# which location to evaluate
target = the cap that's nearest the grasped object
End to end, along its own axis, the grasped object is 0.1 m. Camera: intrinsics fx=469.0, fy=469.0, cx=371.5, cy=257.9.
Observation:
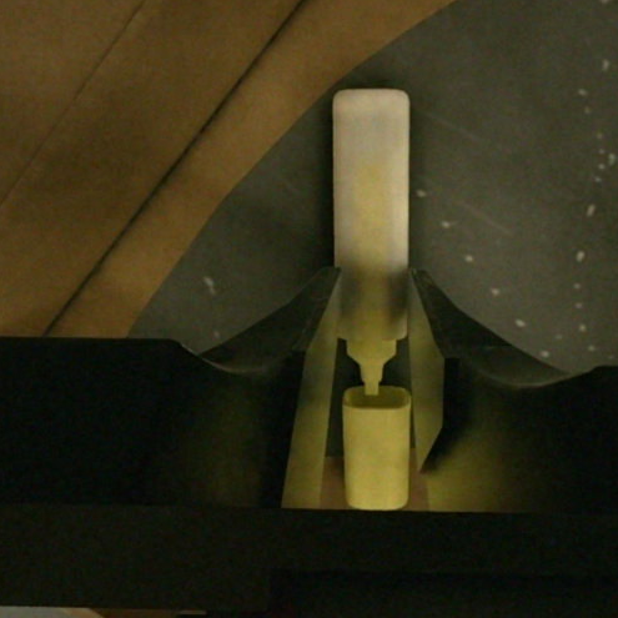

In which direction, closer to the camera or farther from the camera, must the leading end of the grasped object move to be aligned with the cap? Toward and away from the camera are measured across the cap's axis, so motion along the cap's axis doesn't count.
Farther

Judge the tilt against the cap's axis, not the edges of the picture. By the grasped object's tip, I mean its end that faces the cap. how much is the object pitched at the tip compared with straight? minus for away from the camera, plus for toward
+2°

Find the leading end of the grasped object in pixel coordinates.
[371, 394]

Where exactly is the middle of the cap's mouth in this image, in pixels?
[376, 397]

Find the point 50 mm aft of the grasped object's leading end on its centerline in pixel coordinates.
[371, 253]

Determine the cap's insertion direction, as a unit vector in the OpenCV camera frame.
[0.01, 0.97, 0.25]

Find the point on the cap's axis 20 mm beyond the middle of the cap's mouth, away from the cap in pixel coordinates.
[376, 344]

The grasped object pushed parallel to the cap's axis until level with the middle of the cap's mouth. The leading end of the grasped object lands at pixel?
[371, 399]

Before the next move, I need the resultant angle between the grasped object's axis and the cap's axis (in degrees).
2°
